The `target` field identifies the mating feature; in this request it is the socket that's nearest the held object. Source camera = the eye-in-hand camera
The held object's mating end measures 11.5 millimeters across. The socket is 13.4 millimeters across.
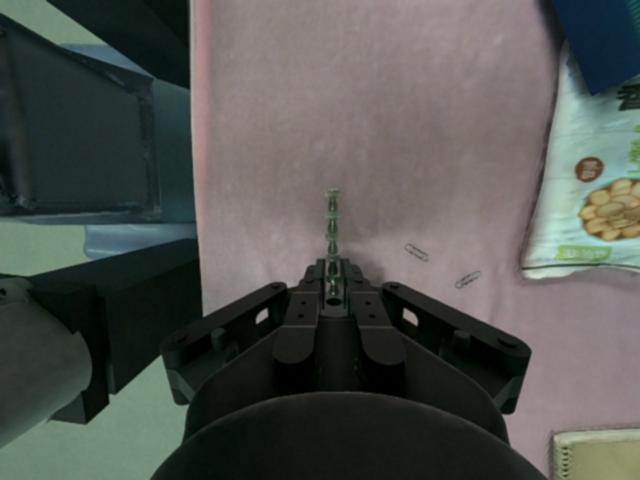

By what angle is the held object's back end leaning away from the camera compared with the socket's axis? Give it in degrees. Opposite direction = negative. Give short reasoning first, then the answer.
If it were straight, the held object would be seen about 65° from end-on
It's seen about 71° from end-on
Its back end leans 71 - 65 = 6° farther from the camera, so its leading end points closer to the camera
Final answer: 6

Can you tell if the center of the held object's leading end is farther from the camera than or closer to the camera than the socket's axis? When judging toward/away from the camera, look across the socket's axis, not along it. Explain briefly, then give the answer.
Leading end at (334,295), socket at (334,301)
Gap along the axis ≈ 7.0 mm
Pushed straight in, it lands at (334,304)
Its miss has a component of 2.3 px closer to the camera
Scale that way ≈ 0.61 px/mm
Offset = 2.3 / 0.61 = 3.8 mm
Final answer: closer
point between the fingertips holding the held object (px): (333,273)
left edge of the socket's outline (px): (325,301)
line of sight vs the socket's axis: 63°
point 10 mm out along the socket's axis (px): (334,290)
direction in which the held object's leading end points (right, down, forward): [0.02, 1.00, 0.06]
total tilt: 7°
